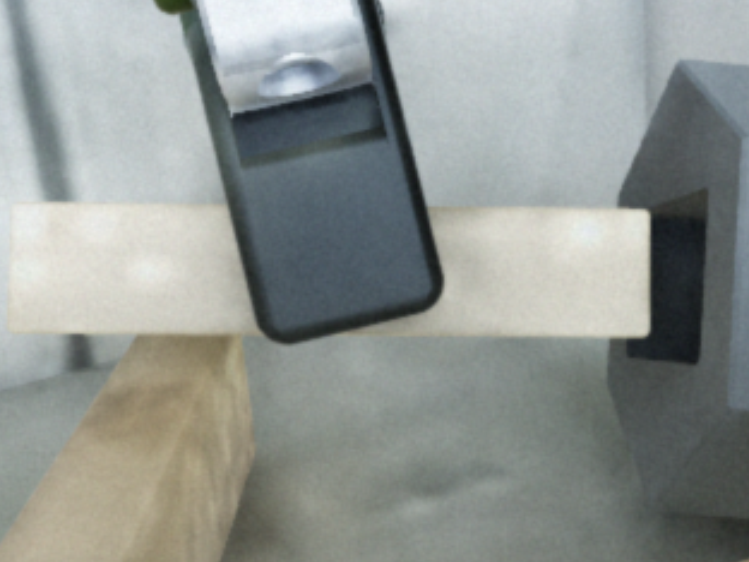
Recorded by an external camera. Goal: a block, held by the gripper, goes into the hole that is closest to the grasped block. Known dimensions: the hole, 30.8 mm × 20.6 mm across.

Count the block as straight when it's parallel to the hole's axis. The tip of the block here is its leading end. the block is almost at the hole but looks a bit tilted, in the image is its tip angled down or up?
its tip is angled up.
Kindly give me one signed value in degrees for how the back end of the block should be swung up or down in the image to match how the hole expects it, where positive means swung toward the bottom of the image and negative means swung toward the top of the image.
-4°
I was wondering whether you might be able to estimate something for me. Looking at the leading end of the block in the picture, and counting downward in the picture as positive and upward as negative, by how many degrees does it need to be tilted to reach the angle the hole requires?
+4°
